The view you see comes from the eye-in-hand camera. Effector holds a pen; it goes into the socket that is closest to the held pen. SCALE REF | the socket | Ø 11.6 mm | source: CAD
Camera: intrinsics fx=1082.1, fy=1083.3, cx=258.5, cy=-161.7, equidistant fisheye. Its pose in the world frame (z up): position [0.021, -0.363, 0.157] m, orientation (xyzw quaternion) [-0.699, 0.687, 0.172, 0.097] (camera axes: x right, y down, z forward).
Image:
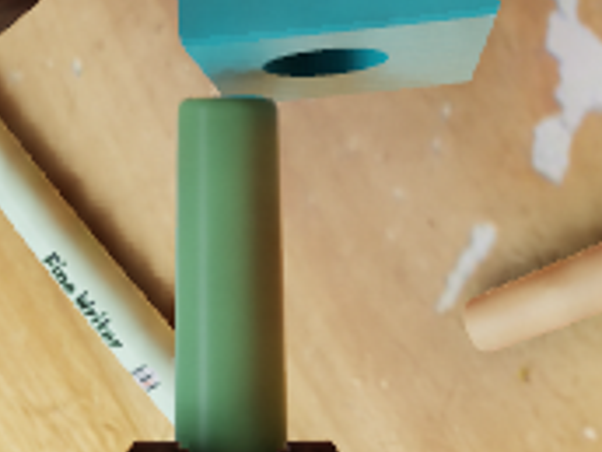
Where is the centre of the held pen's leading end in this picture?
(227, 96)
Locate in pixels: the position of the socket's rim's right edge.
(388, 57)
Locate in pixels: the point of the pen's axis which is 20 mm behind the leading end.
(229, 310)
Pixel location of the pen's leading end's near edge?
(224, 95)
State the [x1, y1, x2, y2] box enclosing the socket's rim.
[262, 48, 388, 77]
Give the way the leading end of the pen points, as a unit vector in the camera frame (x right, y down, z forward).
[-0.01, -0.96, 0.27]
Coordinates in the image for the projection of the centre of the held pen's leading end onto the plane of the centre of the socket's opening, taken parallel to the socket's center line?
(226, 75)
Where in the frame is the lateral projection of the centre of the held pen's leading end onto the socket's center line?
(327, 85)
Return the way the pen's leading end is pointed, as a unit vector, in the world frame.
[0.93, 0.14, -0.34]
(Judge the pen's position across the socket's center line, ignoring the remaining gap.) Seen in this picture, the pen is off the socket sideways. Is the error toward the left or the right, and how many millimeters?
Toward the left, 9.1 mm
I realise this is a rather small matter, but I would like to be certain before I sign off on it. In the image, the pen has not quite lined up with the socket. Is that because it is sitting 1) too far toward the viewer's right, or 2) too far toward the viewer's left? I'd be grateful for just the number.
2
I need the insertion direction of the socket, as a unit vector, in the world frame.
[0.86, 0.25, -0.44]
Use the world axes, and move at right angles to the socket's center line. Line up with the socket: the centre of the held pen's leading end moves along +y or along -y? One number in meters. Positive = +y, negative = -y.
-0.0090
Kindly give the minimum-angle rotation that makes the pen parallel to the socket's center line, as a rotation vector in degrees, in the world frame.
[1, 7, 6]
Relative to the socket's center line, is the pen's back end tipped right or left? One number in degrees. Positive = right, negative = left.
-4
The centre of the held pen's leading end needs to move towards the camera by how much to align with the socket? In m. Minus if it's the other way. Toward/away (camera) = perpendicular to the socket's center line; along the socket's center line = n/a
0.0018
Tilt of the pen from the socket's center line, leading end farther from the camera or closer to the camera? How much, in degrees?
9 degrees closer
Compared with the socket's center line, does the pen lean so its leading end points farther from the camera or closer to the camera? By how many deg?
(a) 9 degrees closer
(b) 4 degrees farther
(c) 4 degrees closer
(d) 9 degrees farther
a
